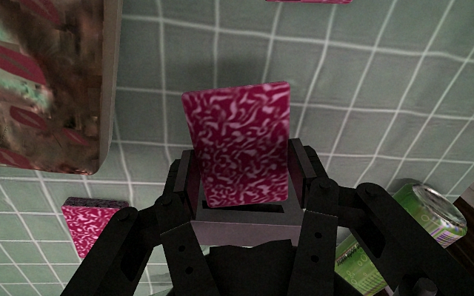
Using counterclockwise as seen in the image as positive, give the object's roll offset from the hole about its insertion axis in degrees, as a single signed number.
-1.6

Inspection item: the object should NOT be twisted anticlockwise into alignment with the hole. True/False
False

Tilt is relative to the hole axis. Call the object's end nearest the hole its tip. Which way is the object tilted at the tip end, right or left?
Right

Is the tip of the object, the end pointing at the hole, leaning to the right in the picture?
Yes

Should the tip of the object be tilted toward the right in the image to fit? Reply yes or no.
no

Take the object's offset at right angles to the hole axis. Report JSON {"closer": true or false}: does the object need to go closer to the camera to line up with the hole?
{"closer": false}

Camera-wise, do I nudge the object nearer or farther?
farther

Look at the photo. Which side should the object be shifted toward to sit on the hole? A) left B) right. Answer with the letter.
A

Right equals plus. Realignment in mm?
-2 mm

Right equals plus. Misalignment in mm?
2 mm
